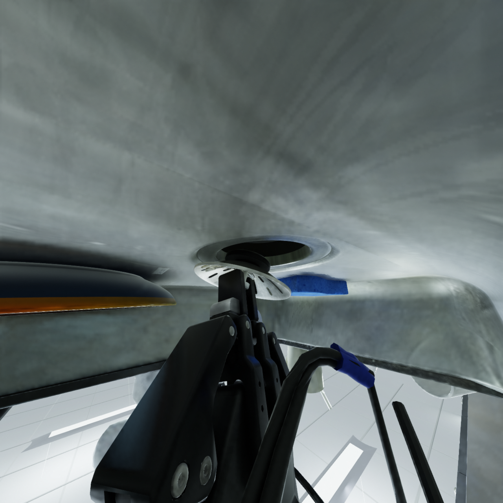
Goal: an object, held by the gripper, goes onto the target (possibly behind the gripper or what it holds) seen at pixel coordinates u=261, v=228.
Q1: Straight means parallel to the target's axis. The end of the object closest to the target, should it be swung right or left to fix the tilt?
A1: It should be swung left.
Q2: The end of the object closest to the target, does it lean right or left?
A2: It leans right.
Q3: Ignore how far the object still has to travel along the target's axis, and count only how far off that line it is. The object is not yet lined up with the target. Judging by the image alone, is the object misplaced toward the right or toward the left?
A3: Toward the left
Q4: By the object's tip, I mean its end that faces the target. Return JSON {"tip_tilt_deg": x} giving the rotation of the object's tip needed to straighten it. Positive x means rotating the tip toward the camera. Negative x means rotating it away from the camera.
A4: {"tip_tilt_deg": 10}
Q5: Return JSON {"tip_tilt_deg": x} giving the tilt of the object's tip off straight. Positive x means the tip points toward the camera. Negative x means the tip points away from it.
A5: {"tip_tilt_deg": -10}
